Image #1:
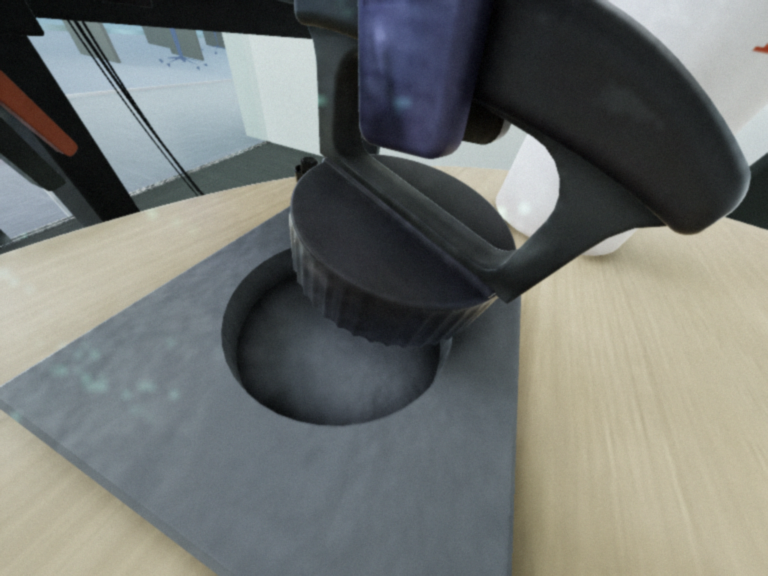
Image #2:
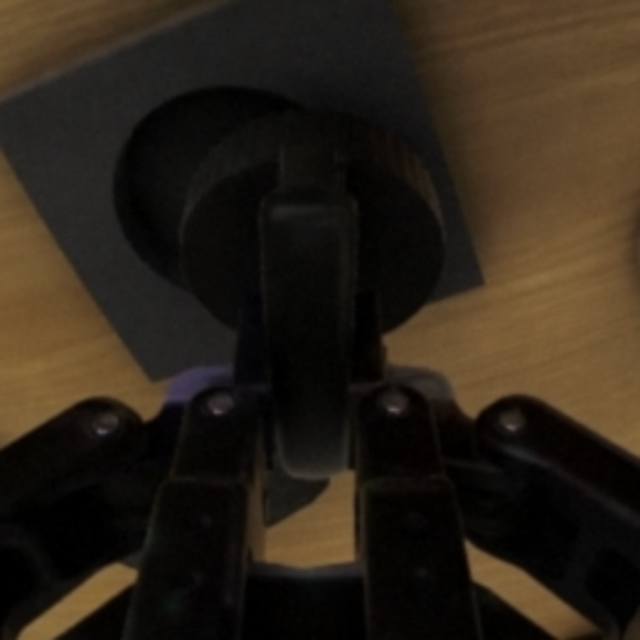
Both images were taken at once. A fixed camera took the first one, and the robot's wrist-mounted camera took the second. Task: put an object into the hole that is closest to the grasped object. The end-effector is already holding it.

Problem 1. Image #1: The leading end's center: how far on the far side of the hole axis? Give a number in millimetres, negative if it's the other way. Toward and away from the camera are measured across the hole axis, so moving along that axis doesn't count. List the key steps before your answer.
Image #1: leading end at [393, 259], hole at [345, 304]
Image #2: leading end at [311, 215], hole at [233, 204]
Let g be the gap along the axis, d the offset away from image #1's camera, and s the offset to the right in image #1
s ≈ 14.3 mm
In image #1 it looks 16.8 mm out along the axis: 0.63 g + 0.77 d - 0.11 s = 16.8
In image #2 it looks -1.4 mm out along the axis: 0.5 g - 0.71 d + 0.5 s = -1.4
Solving: g = 7.8 mm, d = 17.5 mm
Answer: 17.5
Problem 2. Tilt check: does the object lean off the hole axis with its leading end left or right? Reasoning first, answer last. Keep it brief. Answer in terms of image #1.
Leading end at [393, 259]
30 mm back along its center line: [420, 183]
If it were straight, that would be at [410, 176]
The difference has a component of 10.0 px right
At about 3.65 px/mm, that's 10.0 / 3.65 = 2.7 mm
Its back end leans asin(2.7 / 30) = 5° that way, so its leading end points left
Answer: left
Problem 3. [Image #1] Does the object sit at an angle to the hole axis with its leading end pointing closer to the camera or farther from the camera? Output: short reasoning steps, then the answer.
If it were straight, the object would be seen about 51° from end-on
It's seen about 46° from end-on
Its back end leans 51 - 46 = 5° closer to the camera, so its leading end points farther from the camera
Answer: farther
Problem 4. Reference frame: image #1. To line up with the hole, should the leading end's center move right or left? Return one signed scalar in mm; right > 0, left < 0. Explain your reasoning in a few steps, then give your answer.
Leading end at [393, 259], hole at [345, 304]
Gap along the axis ≈ 7.7 mm
Pushed straight in, it lands at [389, 274]
Its miss has a component of 39.6 px right
Scale that way ≈ 2.77 px/mm
Offset = 39.6 / 2.77 = 14.3 mm
Answer: -14.3
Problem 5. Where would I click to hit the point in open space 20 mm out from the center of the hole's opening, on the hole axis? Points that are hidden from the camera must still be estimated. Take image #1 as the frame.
[347, 259]
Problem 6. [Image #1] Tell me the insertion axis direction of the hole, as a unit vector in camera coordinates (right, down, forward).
[-0.13, 0.68, 0.72]
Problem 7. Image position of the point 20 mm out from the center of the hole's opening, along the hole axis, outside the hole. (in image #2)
[226, 242]
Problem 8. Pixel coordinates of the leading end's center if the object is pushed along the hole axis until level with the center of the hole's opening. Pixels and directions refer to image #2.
[311, 201]
